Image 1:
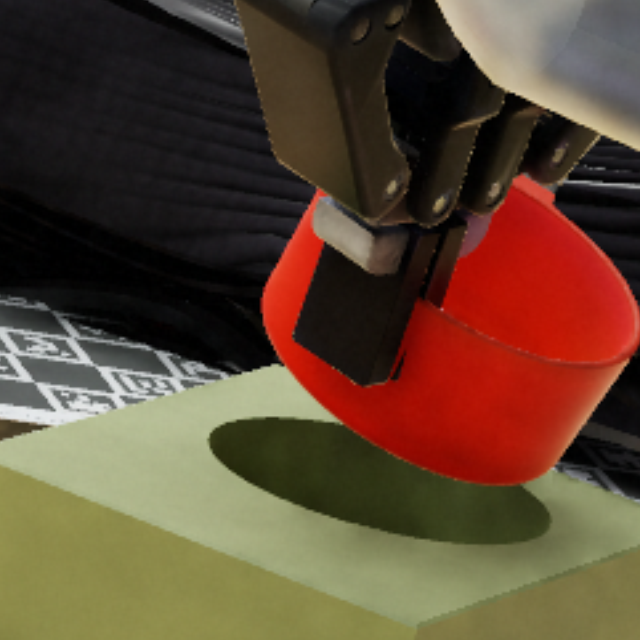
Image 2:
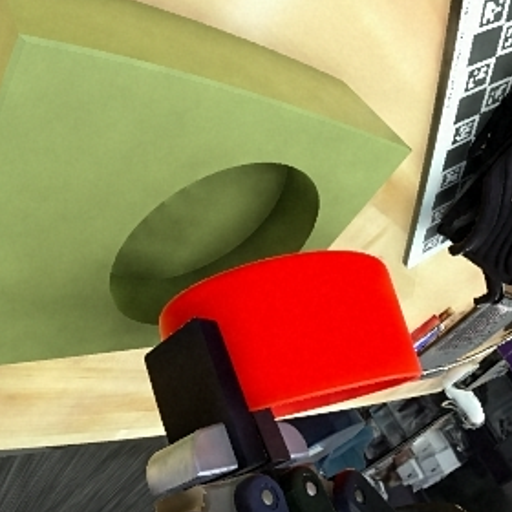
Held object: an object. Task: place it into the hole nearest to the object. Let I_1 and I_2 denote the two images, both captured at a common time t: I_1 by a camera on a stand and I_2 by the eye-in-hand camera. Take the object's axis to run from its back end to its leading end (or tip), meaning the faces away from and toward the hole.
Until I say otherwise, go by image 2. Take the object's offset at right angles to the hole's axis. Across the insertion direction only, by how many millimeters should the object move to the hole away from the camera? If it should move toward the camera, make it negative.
-4.2 mm
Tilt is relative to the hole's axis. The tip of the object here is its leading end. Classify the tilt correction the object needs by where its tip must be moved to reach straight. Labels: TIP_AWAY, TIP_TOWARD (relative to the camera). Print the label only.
TIP_AWAY
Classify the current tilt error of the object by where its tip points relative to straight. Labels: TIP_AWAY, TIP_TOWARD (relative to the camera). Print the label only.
TIP_TOWARD
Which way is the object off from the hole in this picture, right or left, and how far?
Right, 7.2 mm
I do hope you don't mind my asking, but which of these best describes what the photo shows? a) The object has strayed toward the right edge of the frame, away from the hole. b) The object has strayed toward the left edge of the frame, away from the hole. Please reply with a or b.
a
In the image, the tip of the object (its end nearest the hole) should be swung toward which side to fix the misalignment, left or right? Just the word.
left
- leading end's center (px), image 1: (406, 381)
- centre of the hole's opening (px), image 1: (379, 479)
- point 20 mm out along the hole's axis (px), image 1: (402, 389)
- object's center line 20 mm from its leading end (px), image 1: (452, 307)
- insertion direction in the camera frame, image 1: [-0.23, 0.94, 0.26]
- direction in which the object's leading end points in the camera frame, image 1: [-0.46, 0.76, 0.46]
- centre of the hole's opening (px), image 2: (220, 253)
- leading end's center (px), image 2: (272, 294)
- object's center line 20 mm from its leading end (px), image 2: (288, 358)
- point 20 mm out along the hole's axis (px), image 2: (249, 302)
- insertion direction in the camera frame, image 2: [-0.48, -0.78, 0.41]
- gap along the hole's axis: 19.7 mm
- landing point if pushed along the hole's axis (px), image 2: (242, 247)
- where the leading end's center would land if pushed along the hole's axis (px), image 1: (384, 469)
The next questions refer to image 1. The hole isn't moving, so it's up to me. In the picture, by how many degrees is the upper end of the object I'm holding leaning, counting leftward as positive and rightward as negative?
-16°
